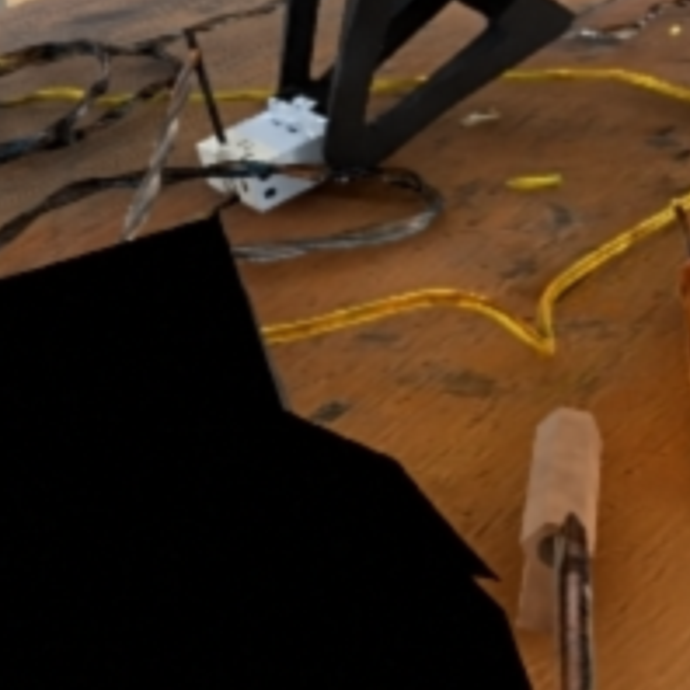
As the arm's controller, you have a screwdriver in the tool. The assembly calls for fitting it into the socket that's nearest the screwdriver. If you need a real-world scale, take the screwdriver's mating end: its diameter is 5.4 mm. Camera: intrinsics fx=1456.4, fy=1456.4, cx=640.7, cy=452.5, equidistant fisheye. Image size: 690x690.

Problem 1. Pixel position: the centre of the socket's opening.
[556, 551]
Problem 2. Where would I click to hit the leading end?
[570, 513]
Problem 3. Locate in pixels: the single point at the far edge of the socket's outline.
[554, 567]
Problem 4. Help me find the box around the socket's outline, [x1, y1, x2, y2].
[535, 534, 577, 567]
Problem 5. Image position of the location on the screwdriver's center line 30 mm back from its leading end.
[573, 639]
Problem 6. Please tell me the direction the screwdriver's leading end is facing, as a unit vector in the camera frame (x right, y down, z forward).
[-0.05, -0.53, 0.84]
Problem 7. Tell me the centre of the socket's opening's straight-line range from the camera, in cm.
23.0 cm
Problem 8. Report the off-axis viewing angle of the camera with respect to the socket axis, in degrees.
35°
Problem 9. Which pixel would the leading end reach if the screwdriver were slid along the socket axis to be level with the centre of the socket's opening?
[571, 501]
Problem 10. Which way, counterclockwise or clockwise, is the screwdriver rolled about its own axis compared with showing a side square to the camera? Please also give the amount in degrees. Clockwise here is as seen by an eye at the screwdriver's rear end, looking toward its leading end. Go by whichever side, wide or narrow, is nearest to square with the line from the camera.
Can't tell exactly from this view: somewhere between 55° clockwise and 26° clockwise. I'd look again from closer, or from another side.
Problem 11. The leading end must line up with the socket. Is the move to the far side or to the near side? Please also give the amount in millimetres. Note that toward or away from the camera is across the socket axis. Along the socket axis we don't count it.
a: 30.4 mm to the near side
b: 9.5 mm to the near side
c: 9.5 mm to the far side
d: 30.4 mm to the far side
c
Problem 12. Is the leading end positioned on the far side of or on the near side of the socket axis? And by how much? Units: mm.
Near side, 9.5 mm
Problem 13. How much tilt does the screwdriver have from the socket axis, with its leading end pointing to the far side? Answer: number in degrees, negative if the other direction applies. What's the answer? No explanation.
-1
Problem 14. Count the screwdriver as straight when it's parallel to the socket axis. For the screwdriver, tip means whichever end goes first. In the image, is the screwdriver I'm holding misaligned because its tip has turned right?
No
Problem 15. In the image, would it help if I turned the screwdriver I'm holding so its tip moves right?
Yes
